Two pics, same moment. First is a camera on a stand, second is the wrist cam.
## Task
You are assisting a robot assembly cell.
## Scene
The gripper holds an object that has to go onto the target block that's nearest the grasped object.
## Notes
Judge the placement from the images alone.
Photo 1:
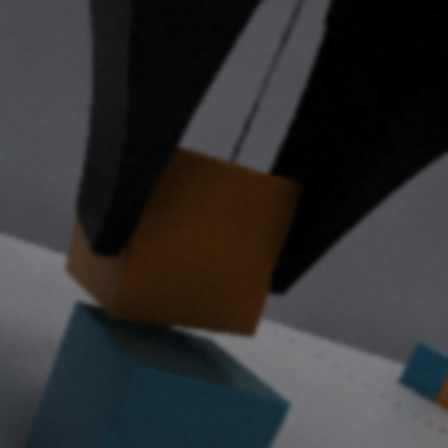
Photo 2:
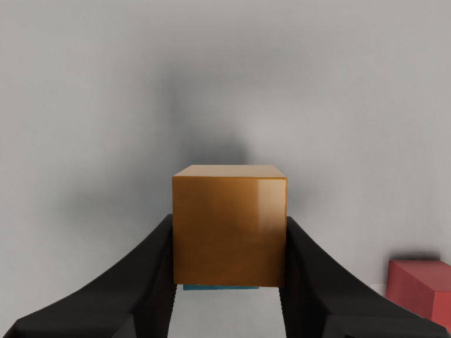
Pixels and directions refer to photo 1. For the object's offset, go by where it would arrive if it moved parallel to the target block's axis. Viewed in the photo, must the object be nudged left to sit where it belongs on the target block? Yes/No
No

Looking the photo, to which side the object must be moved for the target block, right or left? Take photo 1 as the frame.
Right

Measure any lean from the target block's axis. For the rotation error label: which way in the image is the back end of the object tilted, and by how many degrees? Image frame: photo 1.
Left, 6°

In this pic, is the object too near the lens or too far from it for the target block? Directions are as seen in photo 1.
Too far

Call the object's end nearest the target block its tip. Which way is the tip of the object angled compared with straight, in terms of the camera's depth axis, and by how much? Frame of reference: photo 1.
Away from the camera, 4°

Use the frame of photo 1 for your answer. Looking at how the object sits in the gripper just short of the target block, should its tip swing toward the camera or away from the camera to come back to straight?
Its tip should swing 4° toward the camera.
